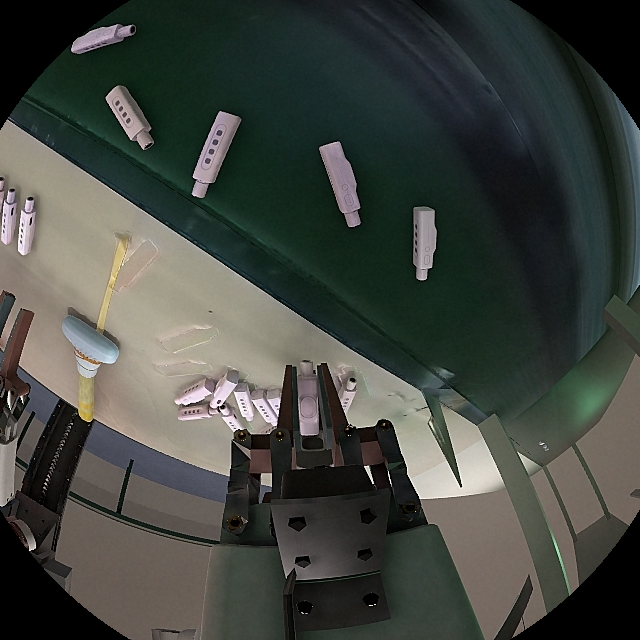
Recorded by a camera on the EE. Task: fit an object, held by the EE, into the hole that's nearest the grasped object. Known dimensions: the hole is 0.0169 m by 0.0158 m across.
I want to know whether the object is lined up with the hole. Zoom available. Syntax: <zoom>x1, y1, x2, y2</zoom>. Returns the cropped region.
<zoom>250, 350, 360, 460</zoom>
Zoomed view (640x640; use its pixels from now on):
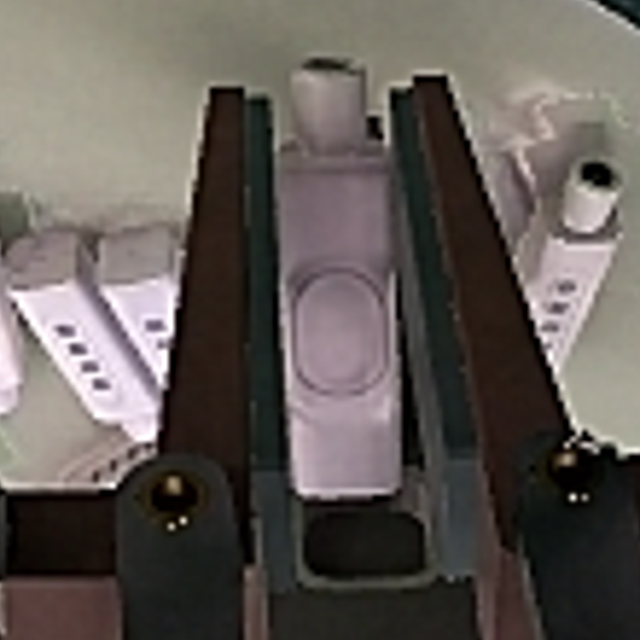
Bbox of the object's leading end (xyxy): [293, 449, 402, 501]
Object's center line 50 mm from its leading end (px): (330, 118)
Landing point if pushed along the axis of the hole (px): (348, 491)
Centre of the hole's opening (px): (366, 527)
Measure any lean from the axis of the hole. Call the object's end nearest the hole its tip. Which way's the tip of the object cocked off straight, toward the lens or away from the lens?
Toward
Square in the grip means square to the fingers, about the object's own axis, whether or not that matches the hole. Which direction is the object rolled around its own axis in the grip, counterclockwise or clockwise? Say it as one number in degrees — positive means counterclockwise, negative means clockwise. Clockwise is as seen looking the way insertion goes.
-3
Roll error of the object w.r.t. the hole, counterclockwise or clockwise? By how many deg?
0 degrees
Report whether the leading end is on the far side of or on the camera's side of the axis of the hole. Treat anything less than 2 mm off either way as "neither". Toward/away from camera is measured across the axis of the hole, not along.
Far side
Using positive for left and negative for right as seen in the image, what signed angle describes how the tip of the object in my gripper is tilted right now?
-2°
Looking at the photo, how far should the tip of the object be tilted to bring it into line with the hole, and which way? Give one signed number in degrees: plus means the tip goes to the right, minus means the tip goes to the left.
-2°
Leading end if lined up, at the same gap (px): (366, 511)
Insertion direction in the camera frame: [-0.02, 0.81, 0.59]
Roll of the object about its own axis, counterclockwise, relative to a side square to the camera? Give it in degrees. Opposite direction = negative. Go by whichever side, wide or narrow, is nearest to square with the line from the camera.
-1
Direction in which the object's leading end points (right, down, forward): [0.03, 0.99, 0.12]
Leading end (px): (347, 474)
